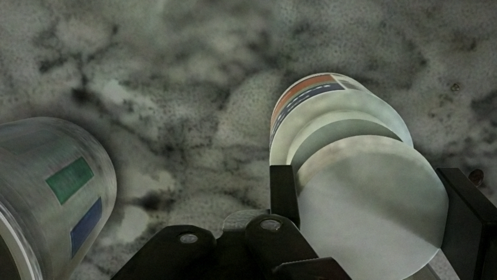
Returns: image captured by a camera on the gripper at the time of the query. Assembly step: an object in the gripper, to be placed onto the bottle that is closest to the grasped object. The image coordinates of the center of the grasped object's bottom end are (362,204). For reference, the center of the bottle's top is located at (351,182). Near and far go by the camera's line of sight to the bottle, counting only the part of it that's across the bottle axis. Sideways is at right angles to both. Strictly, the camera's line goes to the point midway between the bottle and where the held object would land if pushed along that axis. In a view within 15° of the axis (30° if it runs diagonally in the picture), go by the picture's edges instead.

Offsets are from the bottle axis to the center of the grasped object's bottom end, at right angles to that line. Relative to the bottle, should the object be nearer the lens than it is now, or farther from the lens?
Nearer

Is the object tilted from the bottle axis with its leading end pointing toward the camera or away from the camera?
Toward

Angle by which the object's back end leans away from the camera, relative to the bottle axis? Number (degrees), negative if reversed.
10

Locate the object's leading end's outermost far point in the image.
(391,261)

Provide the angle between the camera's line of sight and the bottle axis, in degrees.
19 deg

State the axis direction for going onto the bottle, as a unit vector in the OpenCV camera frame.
[0.05, -0.22, 0.97]

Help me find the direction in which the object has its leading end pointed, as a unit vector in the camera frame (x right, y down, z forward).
[0.03, -0.39, 0.92]

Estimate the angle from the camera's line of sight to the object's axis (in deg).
31 deg

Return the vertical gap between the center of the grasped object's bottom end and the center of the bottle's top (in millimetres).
7.1 mm

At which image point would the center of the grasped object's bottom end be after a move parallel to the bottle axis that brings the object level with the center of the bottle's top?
(359,197)
